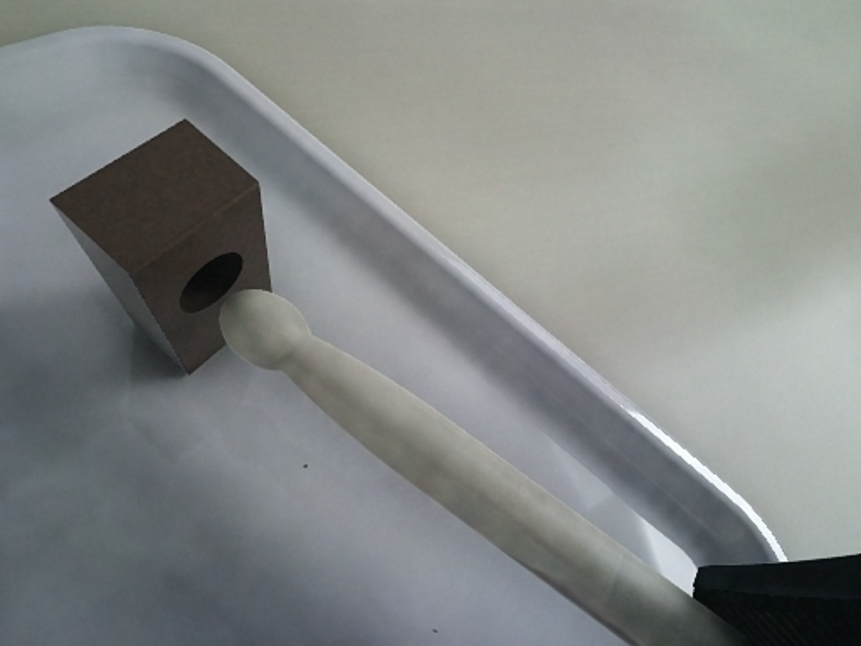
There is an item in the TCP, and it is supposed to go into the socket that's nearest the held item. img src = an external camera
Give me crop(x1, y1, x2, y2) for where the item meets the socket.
crop(80, 170, 400, 490)
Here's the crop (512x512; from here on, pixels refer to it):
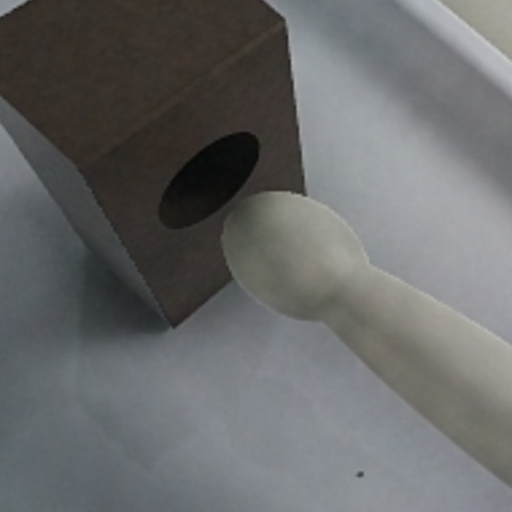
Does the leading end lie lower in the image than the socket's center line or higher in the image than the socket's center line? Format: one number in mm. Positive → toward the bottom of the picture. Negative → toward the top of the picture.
+0.8
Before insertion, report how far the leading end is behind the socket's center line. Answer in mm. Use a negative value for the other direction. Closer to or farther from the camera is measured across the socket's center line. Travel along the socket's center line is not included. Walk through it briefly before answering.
Leading end at (234, 211), socket at (211, 181)
Gap along the axis ≈ 4.0 mm
Pushed straight in, it lands at (212, 190)
Its miss has a component of 7.9 px away from the viewer
Scale that way ≈ 3.61 px/mm
Offset = 7.9 / 3.61 = 2.2 mm
=> +2.2
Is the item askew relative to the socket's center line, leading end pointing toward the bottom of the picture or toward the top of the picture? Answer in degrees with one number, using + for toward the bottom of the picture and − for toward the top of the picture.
+6
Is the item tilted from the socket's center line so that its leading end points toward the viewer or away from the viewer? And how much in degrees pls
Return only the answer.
Toward, 1°
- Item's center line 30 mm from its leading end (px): (427, 352)
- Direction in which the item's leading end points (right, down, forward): [-0.81, -0.58, 0.07]
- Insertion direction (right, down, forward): [-0.75, -0.65, 0.12]
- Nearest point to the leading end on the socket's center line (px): (234, 201)
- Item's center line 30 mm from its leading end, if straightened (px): (411, 370)
